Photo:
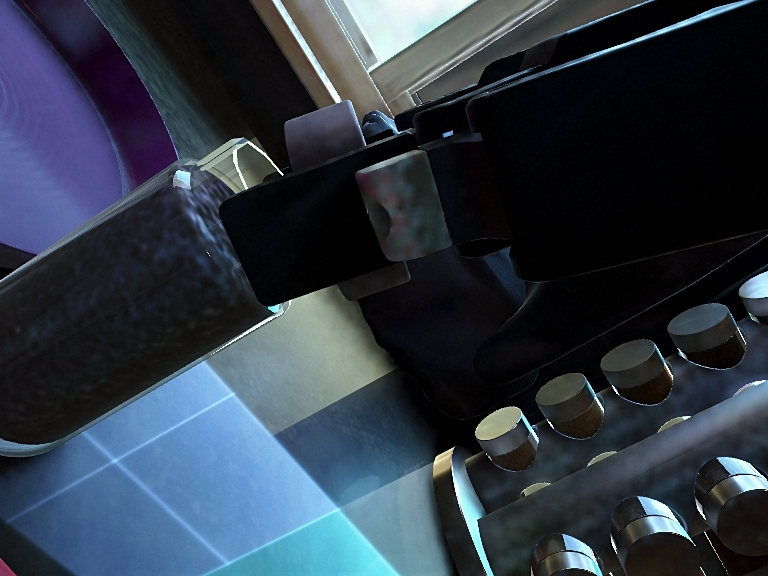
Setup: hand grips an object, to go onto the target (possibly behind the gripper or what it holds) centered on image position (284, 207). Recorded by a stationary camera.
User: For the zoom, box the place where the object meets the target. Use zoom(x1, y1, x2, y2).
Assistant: zoom(170, 60, 520, 410)
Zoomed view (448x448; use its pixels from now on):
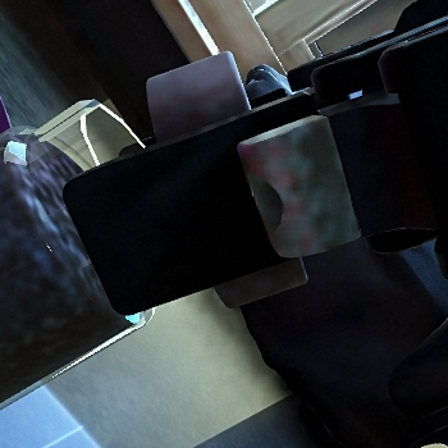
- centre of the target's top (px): (146, 189)
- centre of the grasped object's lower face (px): (192, 196)
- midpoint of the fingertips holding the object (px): (111, 225)
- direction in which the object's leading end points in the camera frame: [-0.95, 0.32, 0.05]
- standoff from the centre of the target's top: 6 mm
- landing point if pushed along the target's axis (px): (163, 214)

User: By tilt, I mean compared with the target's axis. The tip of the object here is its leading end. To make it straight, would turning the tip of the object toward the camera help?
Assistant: No

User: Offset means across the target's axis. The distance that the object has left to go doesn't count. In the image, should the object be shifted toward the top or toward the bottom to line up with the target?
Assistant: Toward the top

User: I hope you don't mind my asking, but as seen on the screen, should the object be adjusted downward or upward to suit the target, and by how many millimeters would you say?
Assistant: Upward, 5 mm

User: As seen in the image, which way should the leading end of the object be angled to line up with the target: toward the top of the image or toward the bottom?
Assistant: bottom

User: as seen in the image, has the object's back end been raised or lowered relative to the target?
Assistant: it's been lowered.
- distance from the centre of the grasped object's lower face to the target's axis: 5 mm
